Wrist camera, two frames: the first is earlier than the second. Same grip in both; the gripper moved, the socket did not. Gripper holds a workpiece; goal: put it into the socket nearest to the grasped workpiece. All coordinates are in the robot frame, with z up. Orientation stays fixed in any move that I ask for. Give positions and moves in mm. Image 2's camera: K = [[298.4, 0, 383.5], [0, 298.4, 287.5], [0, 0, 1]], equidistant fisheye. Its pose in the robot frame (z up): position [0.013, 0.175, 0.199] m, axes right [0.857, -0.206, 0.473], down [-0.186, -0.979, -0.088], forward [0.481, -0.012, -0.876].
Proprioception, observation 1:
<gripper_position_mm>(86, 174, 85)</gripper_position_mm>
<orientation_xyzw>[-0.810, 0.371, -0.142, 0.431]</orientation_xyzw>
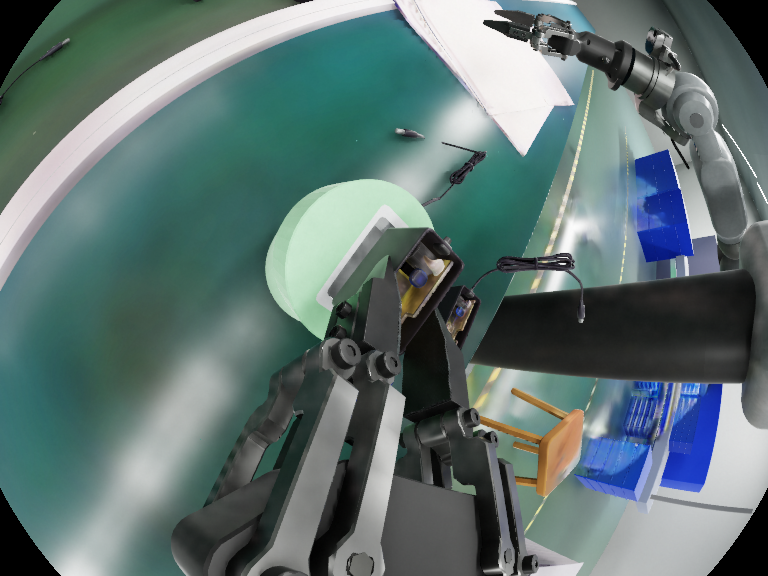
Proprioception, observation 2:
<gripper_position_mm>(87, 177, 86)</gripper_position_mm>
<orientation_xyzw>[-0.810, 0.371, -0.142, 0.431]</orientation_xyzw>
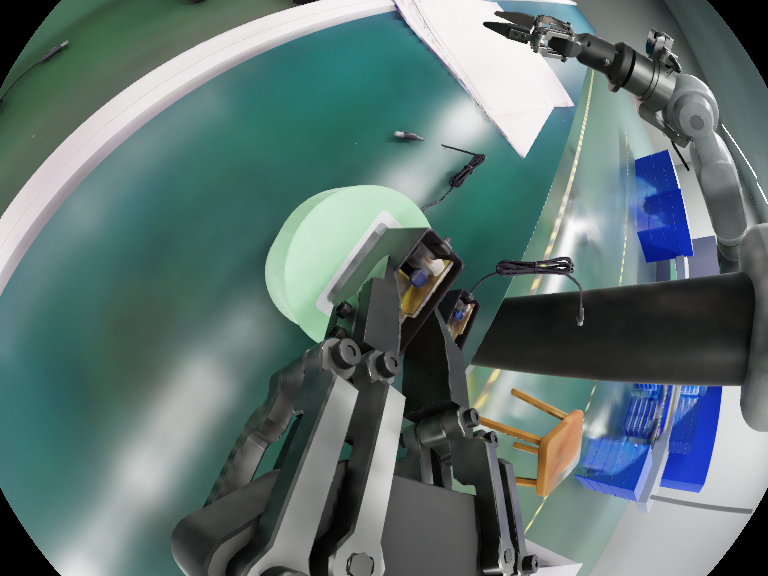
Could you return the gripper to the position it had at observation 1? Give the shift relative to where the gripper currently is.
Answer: (-1, -3, -1)
